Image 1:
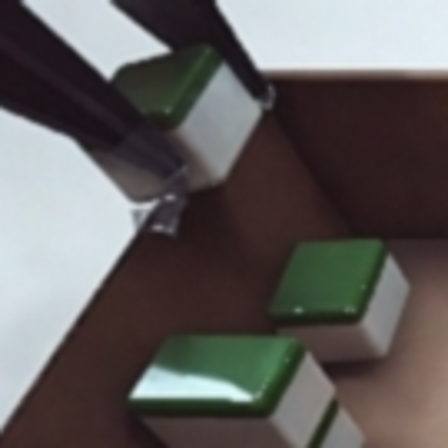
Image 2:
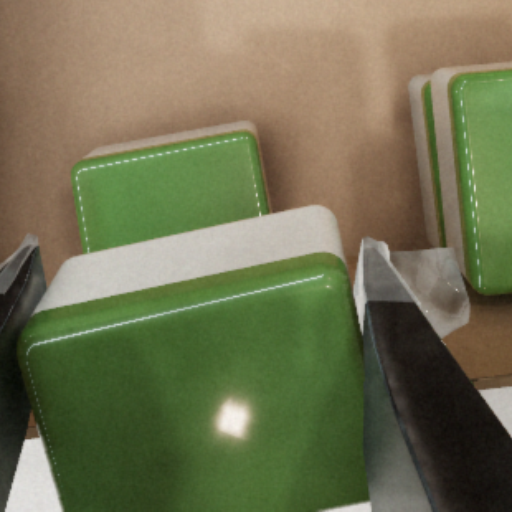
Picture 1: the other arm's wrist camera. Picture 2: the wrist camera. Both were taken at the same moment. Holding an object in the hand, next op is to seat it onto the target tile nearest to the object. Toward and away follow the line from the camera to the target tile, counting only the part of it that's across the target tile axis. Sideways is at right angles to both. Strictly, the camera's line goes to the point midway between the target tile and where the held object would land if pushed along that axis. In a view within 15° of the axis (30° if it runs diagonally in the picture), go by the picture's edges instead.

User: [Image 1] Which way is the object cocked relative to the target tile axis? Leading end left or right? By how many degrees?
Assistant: 6° right

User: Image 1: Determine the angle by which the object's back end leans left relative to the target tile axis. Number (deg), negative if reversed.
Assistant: +6

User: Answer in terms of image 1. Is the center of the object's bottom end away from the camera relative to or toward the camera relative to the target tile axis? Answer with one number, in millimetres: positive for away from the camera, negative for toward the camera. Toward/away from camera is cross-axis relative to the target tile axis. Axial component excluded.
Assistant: -7.8

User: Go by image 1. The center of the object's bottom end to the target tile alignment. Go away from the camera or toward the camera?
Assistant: Away

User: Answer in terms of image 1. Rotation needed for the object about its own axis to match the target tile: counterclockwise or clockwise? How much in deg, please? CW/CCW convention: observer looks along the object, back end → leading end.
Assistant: 3° clockwise

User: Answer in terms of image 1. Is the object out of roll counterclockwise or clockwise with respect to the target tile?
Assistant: Counterclockwise

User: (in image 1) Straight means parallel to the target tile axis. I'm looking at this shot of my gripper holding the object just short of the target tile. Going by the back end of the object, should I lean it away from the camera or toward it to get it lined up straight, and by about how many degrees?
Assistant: Toward the camera, 7°

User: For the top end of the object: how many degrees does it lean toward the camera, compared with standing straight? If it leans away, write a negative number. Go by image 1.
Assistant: -7°

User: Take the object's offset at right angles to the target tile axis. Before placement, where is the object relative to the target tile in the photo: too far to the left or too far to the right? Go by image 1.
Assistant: It's too far to the left.

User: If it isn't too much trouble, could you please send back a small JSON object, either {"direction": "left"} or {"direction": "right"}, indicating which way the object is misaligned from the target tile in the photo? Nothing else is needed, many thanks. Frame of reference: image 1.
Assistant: {"direction": "left"}

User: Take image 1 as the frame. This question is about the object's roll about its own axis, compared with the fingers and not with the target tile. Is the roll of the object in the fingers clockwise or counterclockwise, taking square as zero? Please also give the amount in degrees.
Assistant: 13° counterclockwise

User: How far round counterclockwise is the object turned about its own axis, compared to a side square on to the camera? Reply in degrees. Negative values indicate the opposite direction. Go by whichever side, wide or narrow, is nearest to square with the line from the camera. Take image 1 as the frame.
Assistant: -35
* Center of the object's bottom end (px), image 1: (202, 160)
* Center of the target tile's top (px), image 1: (323, 274)
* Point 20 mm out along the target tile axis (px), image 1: (287, 221)
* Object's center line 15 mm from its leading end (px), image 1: (160, 110)
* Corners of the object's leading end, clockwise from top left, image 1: (180, 138), (268, 115), (227, 185), (133, 209)
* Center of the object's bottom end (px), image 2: (218, 321)
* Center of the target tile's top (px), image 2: (172, 219)
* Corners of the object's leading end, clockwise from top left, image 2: (60, 255), (329, 197), (373, 387), (111, 441)
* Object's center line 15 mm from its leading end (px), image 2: (209, 386)
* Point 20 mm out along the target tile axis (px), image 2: (159, 248)
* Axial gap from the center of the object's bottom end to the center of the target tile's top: 47.9 mm
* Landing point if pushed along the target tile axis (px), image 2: (231, 230)
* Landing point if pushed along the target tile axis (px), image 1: (300, 297)

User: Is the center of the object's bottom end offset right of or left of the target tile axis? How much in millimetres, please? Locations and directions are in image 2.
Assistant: 13.5 mm right

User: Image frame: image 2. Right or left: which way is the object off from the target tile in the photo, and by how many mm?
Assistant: Right, 13.5 mm
